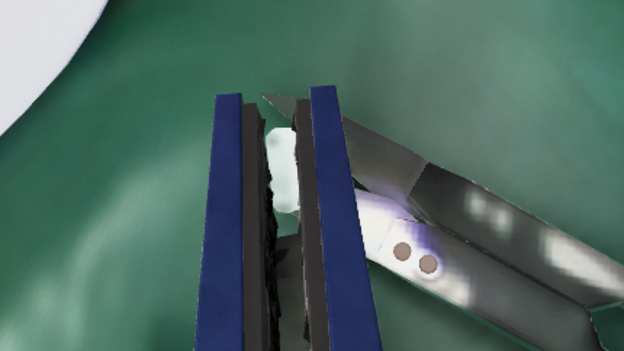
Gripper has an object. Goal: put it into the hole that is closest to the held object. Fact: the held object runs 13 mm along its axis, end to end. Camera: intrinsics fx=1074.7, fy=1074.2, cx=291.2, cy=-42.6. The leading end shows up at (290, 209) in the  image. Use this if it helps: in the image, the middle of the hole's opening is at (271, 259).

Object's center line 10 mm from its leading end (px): (284, 148)
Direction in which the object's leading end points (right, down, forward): [0.09, 0.96, 0.27]
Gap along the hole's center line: 7 mm
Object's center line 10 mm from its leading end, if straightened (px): (278, 158)
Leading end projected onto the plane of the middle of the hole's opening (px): (298, 242)
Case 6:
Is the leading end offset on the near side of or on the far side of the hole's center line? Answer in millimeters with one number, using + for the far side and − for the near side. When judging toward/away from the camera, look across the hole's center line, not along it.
+2
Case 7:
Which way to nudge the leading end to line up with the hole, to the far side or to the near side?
Near side
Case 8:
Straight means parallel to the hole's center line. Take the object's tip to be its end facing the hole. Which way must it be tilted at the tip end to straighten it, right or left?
right
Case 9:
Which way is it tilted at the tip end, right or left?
left
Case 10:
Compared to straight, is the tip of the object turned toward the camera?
Yes
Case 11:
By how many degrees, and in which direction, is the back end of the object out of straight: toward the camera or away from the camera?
13°, away from the camera
